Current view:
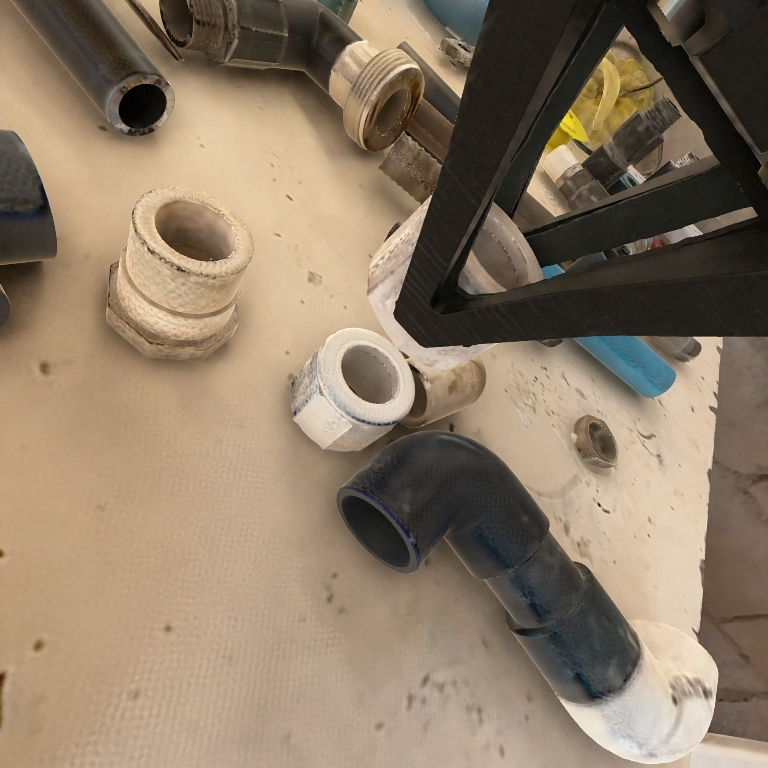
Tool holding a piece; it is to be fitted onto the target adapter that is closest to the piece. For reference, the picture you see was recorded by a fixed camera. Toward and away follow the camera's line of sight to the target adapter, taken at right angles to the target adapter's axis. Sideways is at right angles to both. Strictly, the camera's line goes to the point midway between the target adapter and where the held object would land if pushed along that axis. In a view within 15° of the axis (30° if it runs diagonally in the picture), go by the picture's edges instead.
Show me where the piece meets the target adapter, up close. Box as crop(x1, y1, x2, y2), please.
crop(220, 170, 510, 460)
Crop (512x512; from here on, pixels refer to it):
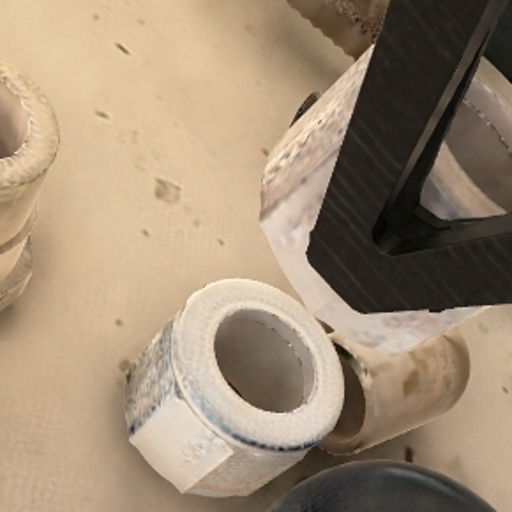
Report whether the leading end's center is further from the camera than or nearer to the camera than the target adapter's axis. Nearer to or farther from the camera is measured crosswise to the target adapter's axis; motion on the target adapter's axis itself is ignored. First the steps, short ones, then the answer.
Leading end at [356, 244], target adapter at [266, 359]
Gap along the axis ≈ 35.7 mm
Pushed straight on, it lands at [246, 351]
Its miss has a component of 8.4 px nearer to the camera
Scale that way ≈ 3.84 px/mm
Offset = 8.4 / 3.84 = 2.2 mm
=> Nearer
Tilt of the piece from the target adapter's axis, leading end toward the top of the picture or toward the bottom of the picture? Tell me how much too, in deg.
Up, 6°
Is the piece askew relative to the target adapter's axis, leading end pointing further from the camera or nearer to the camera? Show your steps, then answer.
If it were straight, the piece would be seen about 53° from end-on
It's seen about 55° from end-on
Its rear end leans 55 - 53 = 2° further from the camera, so its leading end points nearer to the camera
=> Nearer
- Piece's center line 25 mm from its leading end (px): [481, 150]
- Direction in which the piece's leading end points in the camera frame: [-0.60, 0.38, 0.70]
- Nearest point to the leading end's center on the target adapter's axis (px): [379, 256]
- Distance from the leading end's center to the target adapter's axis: 4.4 mm
